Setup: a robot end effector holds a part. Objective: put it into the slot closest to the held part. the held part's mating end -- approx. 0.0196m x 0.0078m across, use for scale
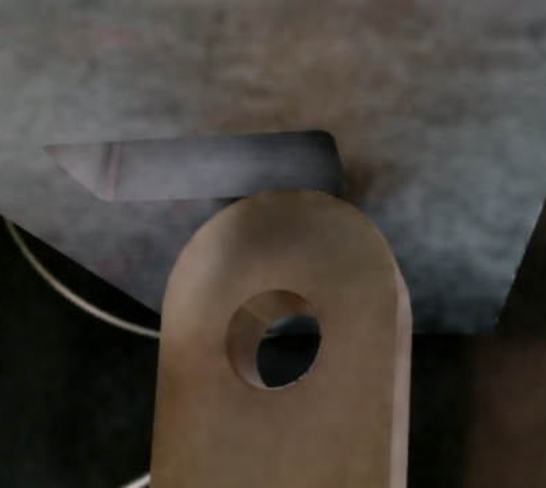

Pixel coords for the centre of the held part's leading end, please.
(293, 204)
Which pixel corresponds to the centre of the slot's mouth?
(202, 170)
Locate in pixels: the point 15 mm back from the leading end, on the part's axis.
(284, 376)
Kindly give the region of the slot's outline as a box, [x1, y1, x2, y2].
[37, 129, 349, 202]
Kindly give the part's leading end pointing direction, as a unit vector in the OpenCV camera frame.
[0.04, -0.93, 0.35]
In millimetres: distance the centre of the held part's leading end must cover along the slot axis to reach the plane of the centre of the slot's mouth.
1 mm
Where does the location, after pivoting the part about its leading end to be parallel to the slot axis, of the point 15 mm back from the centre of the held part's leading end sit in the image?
(285, 377)
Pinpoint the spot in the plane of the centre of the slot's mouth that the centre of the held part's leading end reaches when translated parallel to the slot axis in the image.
(293, 198)
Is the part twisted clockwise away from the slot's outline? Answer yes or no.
No
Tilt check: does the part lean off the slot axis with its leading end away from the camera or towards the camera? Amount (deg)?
away, 1 degree
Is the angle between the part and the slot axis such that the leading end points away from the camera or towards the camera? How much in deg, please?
away, 1 degree
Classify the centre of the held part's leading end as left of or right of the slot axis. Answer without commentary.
right
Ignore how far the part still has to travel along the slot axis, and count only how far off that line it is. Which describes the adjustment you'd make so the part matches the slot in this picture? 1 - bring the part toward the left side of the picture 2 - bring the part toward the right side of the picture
1
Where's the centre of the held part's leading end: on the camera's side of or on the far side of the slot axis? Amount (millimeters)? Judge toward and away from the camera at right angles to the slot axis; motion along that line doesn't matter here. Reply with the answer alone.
far side, 4 mm
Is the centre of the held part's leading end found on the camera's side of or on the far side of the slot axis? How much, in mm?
far side, 4 mm
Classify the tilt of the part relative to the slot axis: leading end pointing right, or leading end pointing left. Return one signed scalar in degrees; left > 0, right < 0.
0
